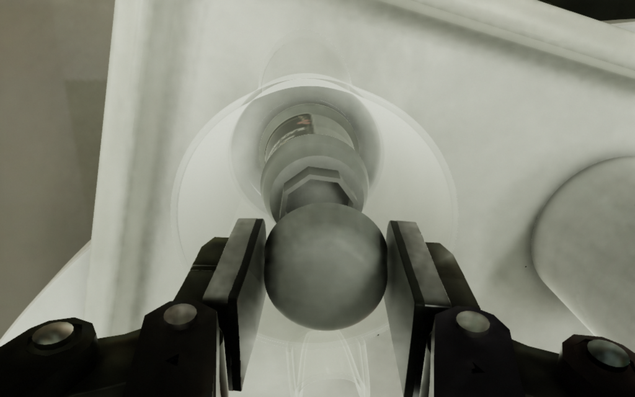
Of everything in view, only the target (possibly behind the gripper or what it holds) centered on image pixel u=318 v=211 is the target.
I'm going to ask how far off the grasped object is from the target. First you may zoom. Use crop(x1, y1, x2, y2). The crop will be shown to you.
crop(190, 130, 440, 380)
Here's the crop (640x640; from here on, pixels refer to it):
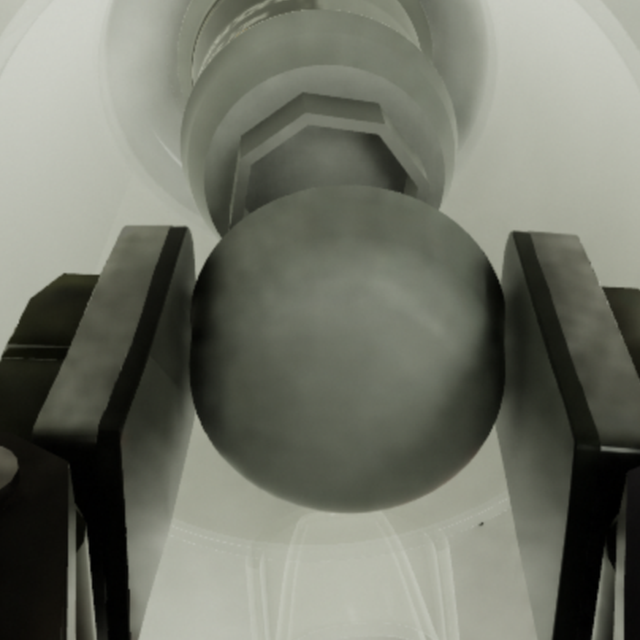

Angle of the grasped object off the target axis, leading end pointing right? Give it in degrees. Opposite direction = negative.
5

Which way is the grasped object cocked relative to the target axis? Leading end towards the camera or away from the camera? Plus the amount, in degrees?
towards, 1°

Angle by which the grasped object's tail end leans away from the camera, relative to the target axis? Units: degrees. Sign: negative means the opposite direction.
1

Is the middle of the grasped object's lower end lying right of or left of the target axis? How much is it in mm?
0 mm

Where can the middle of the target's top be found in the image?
(329, 209)

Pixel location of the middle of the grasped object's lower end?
(347, 330)

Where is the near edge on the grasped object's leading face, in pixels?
(324, 186)

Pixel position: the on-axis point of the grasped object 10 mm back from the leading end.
(346, 387)

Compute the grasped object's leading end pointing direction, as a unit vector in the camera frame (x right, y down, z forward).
[0.03, -0.40, 0.92]

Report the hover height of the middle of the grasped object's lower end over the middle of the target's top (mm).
31 mm

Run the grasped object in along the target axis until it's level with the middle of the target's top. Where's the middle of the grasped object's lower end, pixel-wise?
(328, 209)
